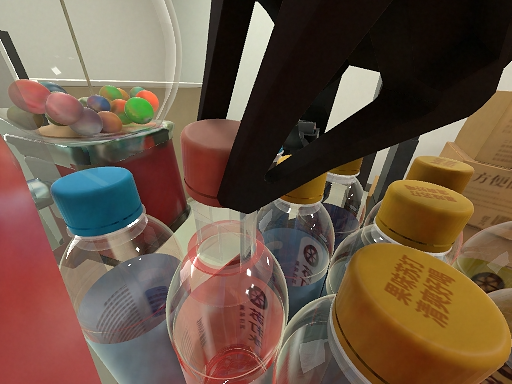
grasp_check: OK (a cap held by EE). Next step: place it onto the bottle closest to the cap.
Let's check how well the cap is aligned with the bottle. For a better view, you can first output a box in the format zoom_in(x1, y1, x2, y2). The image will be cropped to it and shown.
zoom_in(160, 110, 320, 270)
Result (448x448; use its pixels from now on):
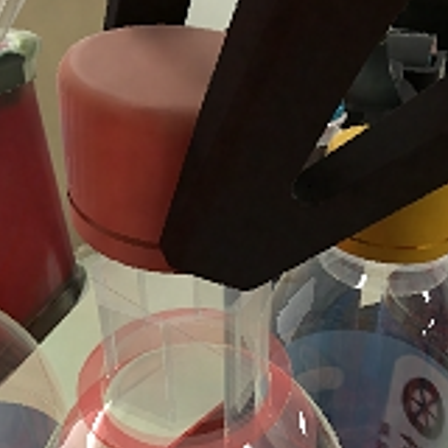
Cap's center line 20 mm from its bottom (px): (185, 65)
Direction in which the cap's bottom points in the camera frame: [-0.12, 0.79, 0.60]
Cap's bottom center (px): (180, 203)
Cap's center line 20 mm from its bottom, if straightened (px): (173, 56)
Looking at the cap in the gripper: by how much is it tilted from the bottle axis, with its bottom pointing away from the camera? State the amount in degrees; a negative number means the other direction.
9
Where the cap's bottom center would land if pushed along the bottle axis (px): (182, 241)
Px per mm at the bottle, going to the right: 7.5
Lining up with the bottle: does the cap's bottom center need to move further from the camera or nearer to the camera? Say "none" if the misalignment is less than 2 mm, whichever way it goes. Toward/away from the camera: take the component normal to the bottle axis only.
Nearer
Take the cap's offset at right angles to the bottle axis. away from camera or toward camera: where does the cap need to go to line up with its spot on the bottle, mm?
toward camera, 7.3 mm
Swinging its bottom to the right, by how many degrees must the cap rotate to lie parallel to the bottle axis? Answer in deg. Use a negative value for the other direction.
4
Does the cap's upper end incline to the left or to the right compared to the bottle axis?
Right
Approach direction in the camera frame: [-0.03, 0.88, 0.48]
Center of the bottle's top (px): (181, 268)
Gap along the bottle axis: 6.3 mm
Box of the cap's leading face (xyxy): [70, 150, 284, 274]
